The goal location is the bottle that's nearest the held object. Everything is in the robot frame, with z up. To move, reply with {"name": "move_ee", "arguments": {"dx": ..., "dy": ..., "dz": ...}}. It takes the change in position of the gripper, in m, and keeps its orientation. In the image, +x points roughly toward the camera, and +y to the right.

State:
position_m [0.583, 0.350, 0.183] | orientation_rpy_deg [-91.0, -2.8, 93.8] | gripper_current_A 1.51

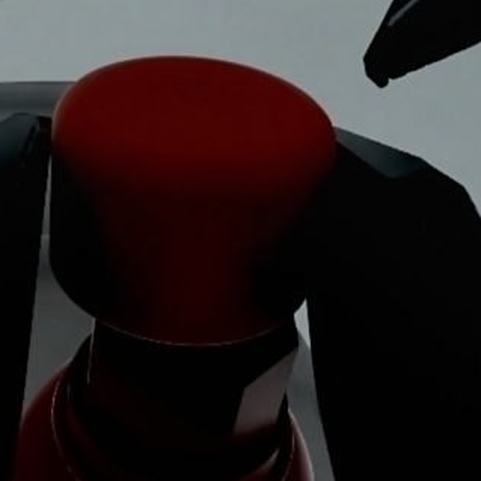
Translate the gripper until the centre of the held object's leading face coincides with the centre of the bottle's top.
{"name": "move_ee", "arguments": {"dx": 0.002, "dy": 0.003, "dz": -0.005}}
